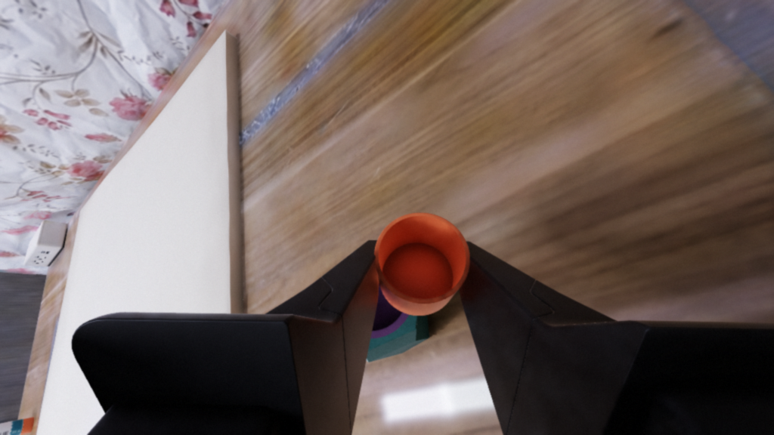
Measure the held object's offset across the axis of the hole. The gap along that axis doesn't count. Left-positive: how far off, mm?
-19.5 mm

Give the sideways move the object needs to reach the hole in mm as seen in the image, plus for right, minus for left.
-19.5 mm

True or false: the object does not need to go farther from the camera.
False

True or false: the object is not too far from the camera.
True

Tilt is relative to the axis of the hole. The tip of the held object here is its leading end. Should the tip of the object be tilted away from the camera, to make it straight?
No
